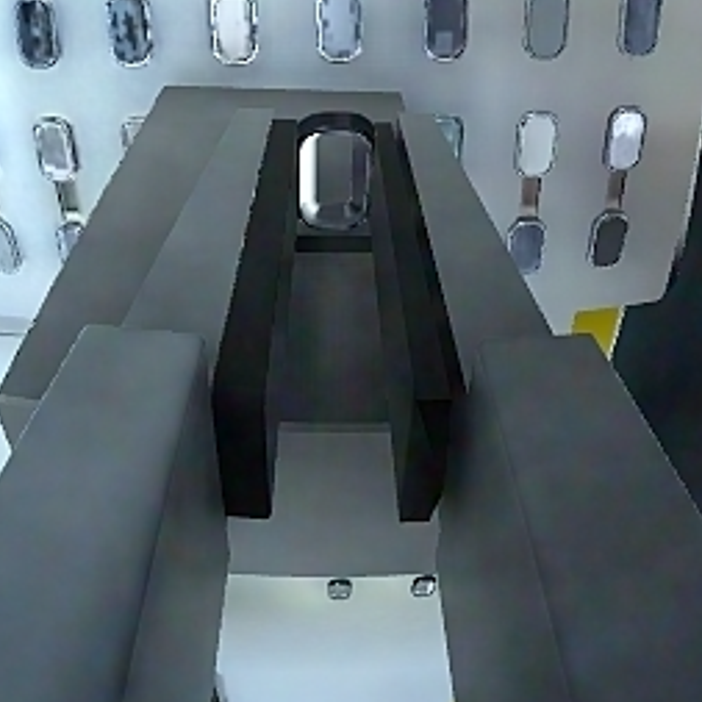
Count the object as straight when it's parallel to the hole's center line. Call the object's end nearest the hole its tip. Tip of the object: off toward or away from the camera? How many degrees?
Away, 11°
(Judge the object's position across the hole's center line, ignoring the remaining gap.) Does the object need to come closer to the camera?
No.
